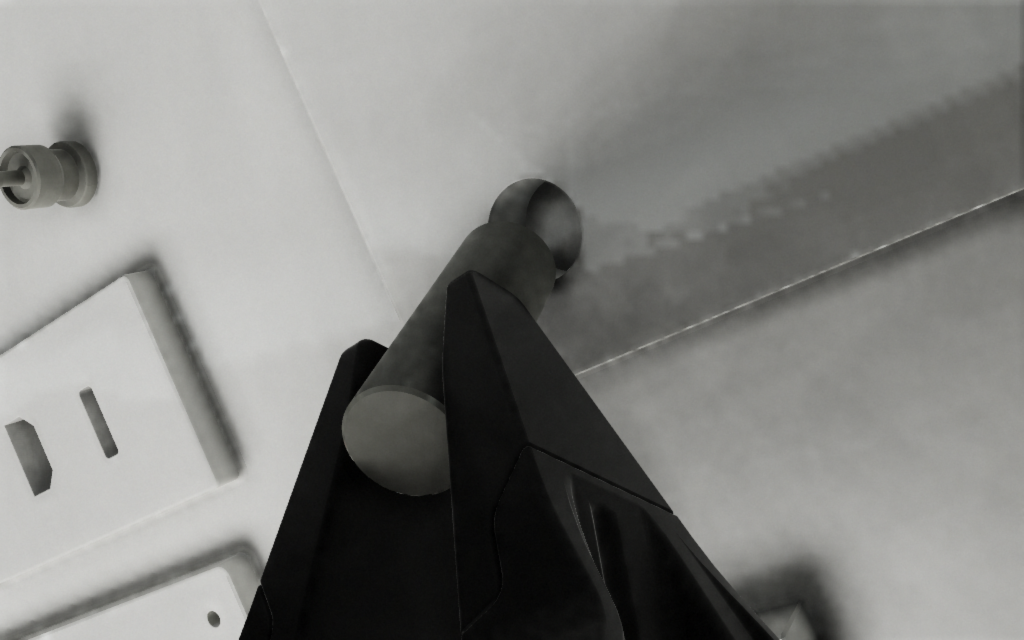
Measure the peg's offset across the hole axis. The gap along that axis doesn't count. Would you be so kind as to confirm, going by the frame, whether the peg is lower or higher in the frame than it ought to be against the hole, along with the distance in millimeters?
Lower, 4 mm
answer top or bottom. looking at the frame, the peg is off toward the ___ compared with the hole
bottom
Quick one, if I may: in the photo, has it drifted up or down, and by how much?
Down, 4 mm
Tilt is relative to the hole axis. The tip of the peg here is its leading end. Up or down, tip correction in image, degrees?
Down 19.9°
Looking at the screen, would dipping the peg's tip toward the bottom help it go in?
Yes
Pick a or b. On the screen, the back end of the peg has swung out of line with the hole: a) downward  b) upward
a
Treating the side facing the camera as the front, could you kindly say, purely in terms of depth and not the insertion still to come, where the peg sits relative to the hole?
Behind it
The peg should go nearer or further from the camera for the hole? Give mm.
Nearer, 4 mm.
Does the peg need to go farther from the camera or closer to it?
Closer to the camera, by 4 mm.
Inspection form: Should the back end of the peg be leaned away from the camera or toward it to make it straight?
The back end should be leaned 7.3° away from the camera.
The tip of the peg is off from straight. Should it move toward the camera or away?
toward
